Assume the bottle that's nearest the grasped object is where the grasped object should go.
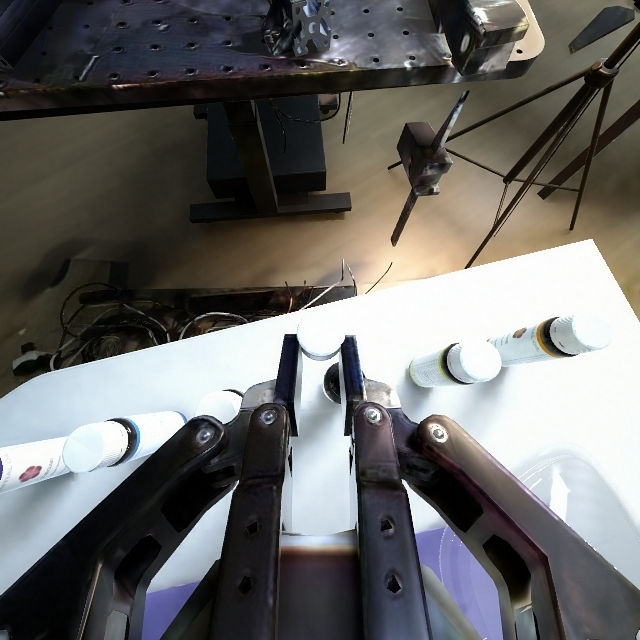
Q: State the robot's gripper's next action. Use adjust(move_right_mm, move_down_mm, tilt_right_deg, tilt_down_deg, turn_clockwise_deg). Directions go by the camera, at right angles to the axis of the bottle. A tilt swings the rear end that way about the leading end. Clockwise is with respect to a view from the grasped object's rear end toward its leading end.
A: adjust(13.4, 19.6, -1, 0, 0)
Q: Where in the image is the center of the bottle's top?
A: (346, 382)
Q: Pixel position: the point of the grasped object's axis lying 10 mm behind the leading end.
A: (320, 334)
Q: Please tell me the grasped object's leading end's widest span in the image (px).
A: 45 px
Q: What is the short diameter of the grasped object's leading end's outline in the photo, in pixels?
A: 44 px
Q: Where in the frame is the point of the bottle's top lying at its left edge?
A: (330, 382)
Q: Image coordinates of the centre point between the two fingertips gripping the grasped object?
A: (320, 349)
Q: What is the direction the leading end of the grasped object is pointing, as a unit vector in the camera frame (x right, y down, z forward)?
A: [-0.01, 0.26, 0.97]
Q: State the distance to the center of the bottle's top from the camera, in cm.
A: 14.5 cm
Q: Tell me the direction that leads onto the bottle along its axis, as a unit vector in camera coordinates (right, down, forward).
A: [0.00, 0.26, 0.97]
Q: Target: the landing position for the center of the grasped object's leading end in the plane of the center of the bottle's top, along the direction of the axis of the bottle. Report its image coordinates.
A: (320, 344)
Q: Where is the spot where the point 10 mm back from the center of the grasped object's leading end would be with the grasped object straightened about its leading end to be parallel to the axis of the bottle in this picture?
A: (320, 334)
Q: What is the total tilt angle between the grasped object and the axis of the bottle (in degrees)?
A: 1°
